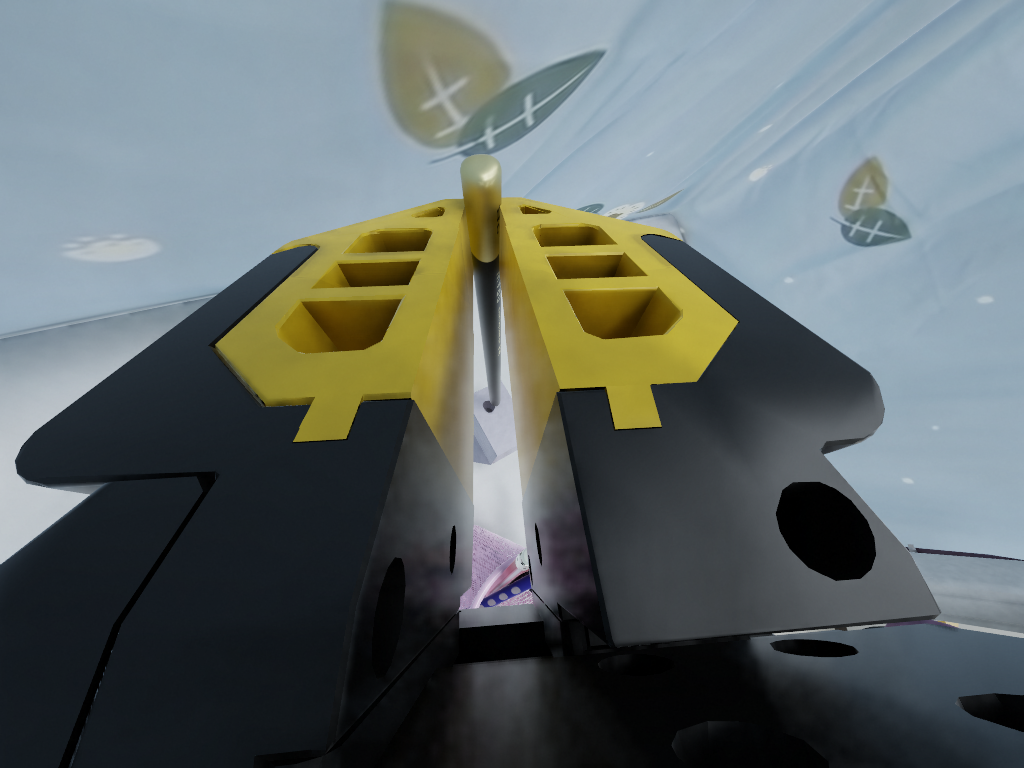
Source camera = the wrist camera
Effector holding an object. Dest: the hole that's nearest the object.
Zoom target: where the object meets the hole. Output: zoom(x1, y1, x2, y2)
zoom(450, 360, 550, 460)
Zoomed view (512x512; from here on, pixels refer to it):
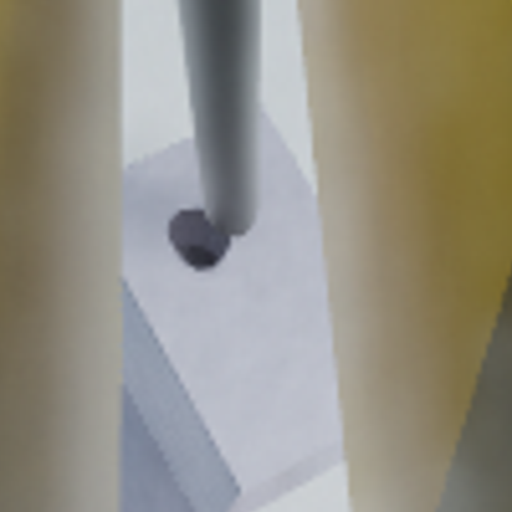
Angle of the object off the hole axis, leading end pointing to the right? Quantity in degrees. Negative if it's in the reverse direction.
6
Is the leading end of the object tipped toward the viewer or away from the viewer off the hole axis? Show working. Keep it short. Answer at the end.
Leading end at [232, 208]
50 mm back along its center line: [224, 91]
If it were straight, that would be at [299, 41]
The difference has a component of 69.8 px toward the viewer
At about 9.01 px/mm, that's 69.8 / 9.01 = 7.7 mm
Its back end leans asin(7.7 / 50) = 9° that way, so its leading end points away from the viewer
Answer: Away
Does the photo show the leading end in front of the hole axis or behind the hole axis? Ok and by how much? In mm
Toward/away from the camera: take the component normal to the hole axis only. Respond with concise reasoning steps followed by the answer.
Leading end at [232, 208], hole at [200, 236]
Gap along the axis ≈ 25.3 mm
Pushed straight in, it lands at [207, 270]
Its miss has a component of 29.1 px toward the viewer
Scale that way ≈ 6.75 px/mm
Offset = 29.1 / 6.75 = 4.3 mm
Answer: 4.3 mm in front
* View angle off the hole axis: 20°
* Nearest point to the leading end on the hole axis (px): [224, 172]
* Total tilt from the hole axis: 11°
